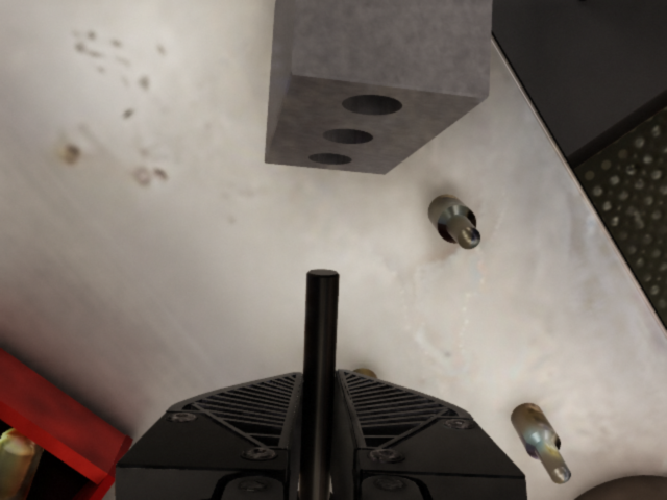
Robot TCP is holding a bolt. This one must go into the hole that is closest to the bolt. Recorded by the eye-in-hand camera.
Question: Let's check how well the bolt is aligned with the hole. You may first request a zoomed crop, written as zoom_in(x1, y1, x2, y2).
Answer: zoom_in(120, 60, 450, 390)
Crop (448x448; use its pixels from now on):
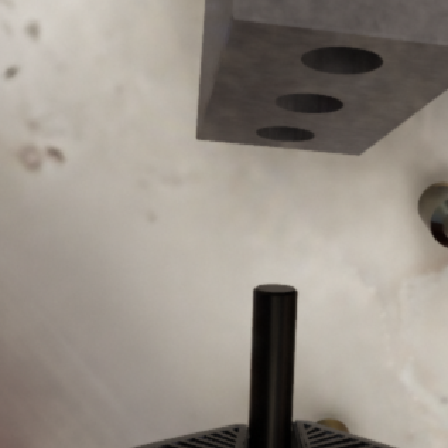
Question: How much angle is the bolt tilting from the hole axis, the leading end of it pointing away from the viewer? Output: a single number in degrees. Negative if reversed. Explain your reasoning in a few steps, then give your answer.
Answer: If it were straight, the bolt would be seen about 87° from end-on
It's seen about 102° from end-on
Its tail end leans 102 - 87 = 15° away from the viewer, so its leading end points toward the viewer
Final answer: -15
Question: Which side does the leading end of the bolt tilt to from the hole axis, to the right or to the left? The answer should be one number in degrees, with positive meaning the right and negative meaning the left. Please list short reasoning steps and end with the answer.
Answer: Leading end at x=275, y=288
20 mm back along its center line: x=271, y=393
If it were straight, that would be at x=269, y=399
The difference has a component of 1.6 px to the right
At about 5.48 px/mm, that's 1.6 / 5.48 = 0.3 mm
Its tail end leans asin(0.3 / 20) = 1° that way, so its leading end points to the left
Final answer: -1
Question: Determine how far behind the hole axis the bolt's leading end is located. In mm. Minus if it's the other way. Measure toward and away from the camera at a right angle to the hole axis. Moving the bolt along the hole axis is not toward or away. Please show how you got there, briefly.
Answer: Leading end at x=275, y=288, hole at x=308, y=103
Gap along the axis ≈ 34.2 mm
Pushed straight in, it lands at x=286, y=102
Its miss has a component of 0.4 px away from the viewer
Scale that way ≈ 1.51 px/mm
Offset = 0.4 / 1.51 = 0.3 mm
Final answer: 0.3
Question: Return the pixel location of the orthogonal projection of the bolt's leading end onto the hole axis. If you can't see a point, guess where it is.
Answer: x=298, y=289
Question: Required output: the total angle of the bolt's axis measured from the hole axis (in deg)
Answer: 15
